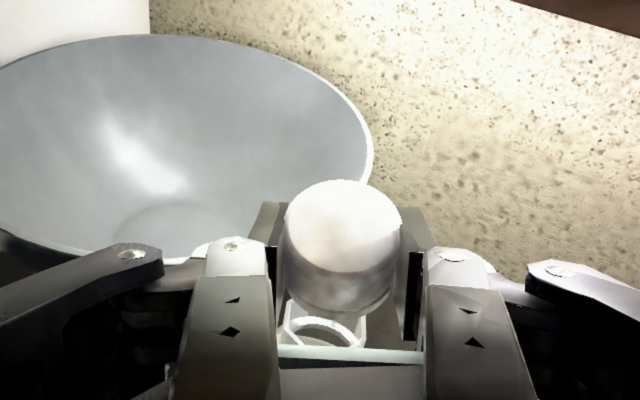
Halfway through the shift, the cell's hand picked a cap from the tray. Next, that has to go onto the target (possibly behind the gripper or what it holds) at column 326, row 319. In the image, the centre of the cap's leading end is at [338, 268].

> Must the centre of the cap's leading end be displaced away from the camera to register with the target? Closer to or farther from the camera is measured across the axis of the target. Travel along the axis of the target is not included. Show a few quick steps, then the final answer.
Lower end at [338, 268], target at [326, 319]
Gap along the axis ≈ 20.4 mm
Pushed straight on, it lands at [326, 314]
Its miss has a component of 5.6 px away from the camera
Scale that way ≈ 2.62 px/mm
Offset = 5.6 / 2.62 = 2.1 mm
Final answer: no
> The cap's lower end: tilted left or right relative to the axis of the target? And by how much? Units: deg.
right, 5 degrees
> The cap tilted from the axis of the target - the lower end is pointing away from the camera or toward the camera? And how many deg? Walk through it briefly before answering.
If it were straight, the cap would be seen about 45° from end-on
It's seen about 29° from end-on
Its tail end leans 45 - 29 = 16° toward the camera, so its lower end points away from the camera
Final answer: away, 16 degrees
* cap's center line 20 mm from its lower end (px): [342, 229]
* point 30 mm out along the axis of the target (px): [344, 249]
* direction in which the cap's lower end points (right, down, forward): [-0.02, 0.59, 0.81]
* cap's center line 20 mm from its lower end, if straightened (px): [353, 214]
